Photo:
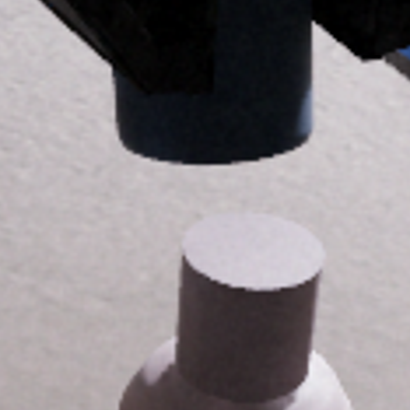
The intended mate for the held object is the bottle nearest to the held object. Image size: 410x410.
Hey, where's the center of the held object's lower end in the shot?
(216, 141)

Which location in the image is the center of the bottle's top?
(253, 248)

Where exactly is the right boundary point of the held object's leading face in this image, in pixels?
(314, 138)

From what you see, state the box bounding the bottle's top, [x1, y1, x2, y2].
[182, 212, 324, 288]

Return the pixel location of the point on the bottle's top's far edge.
(255, 211)

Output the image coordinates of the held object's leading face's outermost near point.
(210, 169)

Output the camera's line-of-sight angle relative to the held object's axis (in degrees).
75

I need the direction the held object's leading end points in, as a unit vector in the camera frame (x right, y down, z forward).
[0.03, 0.86, 0.50]

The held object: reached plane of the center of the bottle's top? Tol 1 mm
No

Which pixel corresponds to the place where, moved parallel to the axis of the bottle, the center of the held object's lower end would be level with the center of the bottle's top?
(209, 234)

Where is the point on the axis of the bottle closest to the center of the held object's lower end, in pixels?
(262, 155)

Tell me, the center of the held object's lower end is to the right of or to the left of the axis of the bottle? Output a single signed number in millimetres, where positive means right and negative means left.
-4

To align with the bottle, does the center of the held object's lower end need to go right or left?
Right

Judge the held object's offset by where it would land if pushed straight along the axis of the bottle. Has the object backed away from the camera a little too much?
Yes

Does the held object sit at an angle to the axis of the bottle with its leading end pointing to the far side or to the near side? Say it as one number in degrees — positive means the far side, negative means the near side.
-13

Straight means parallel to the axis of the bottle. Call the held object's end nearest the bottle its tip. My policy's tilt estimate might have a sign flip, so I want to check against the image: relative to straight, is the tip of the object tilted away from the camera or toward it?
The tip is tilted toward the camera.

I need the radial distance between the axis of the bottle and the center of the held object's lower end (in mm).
4
